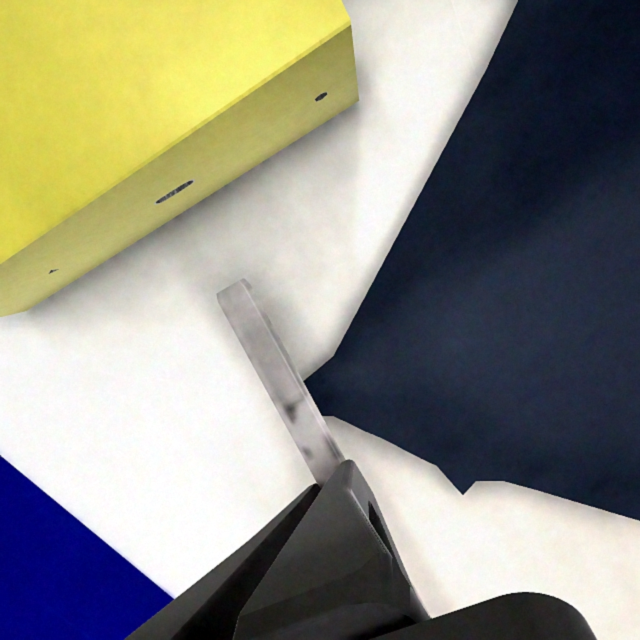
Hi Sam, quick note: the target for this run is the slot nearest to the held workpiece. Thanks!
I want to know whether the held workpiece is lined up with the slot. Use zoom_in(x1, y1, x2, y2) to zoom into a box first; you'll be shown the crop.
zoom_in(70, 120, 350, 400)
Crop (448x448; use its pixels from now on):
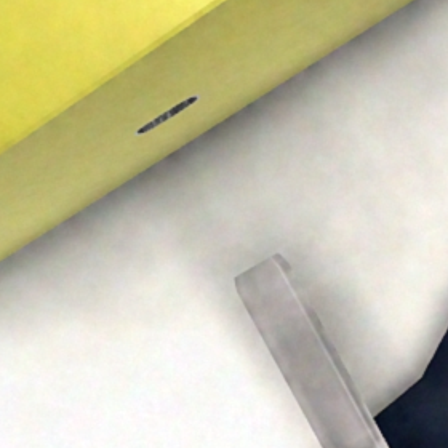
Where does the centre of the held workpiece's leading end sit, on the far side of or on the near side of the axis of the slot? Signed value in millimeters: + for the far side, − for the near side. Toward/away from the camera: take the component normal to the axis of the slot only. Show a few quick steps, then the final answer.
Leading end at (256, 265), slot at (167, 115)
Gap along the axis ≈ 31.6 mm
Pushed straight in, it lands at (166, 109)
Its miss has a component of 5.5 px to the near side
Scale that way ≈ 1.77 px/mm
Offset = 5.5 / 1.77 = 3.1 mm
So: -3.1
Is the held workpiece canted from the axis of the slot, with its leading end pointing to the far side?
Yes
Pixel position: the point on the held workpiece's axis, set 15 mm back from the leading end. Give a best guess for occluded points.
(294, 337)
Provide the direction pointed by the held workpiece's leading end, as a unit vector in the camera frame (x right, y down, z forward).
[-0.47, -0.88, -0.04]
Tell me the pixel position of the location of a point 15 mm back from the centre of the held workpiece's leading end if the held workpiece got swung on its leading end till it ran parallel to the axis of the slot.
(296, 335)
